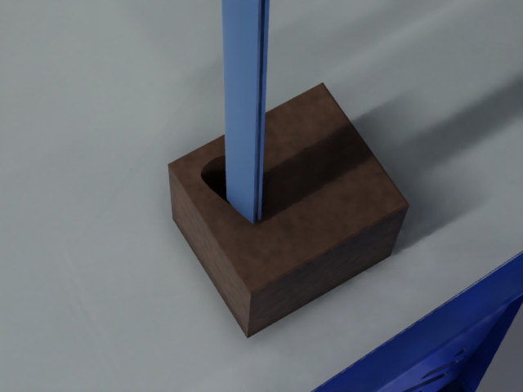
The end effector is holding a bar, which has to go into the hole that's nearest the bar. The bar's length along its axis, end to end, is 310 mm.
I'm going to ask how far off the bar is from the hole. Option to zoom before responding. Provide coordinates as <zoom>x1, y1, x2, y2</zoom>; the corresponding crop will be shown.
<zoom>140, 120, 320, 300</zoom>
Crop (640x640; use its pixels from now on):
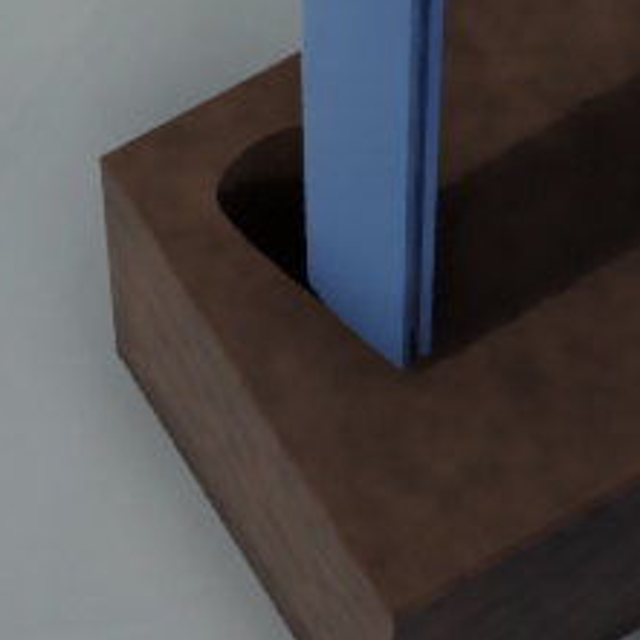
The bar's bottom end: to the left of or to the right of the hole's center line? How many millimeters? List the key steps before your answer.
Leading end at (374, 299), hole at (319, 223)
Gap along the axis ≈ 2.6 mm
Pushed straight in, it lands at (374, 311)
Its miss has a component of 58.2 px to the right
Scale that way ≈ 12.26 px/mm
Offset = 58.2 / 12.26 = 4.7 mm
Final answer: Right, 4.7 mm
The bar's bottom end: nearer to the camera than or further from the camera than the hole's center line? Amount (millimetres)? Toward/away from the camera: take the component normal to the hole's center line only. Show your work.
Leading end at (374, 299), hole at (319, 223)
Gap along the axis ≈ 2.6 mm
Pushed straight in, it lands at (374, 311)
Its miss has a component of 86.6 px nearer to the camera
Scale that way ≈ 11.29 px/mm
Offset = 86.6 / 11.29 = 7.7 mm
Final answer: Nearer, 7.7 mm
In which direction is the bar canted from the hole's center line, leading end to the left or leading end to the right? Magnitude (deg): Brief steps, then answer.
Leading end at (374, 299)
50 mm back along its center line: (377, 11)
If it were straight, that would be at (390, 18)
The difference has a component of 13.5 px to the left
At about 14.27 px/mm, that's 13.5 / 14.27 = 0.9 mm
Its upper end leans asin(0.9 / 50) = 1° that way, so its leading end points to the right
Final answer: Right, 1°
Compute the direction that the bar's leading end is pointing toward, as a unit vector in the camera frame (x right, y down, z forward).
[-0.02, 0.41, 0.91]
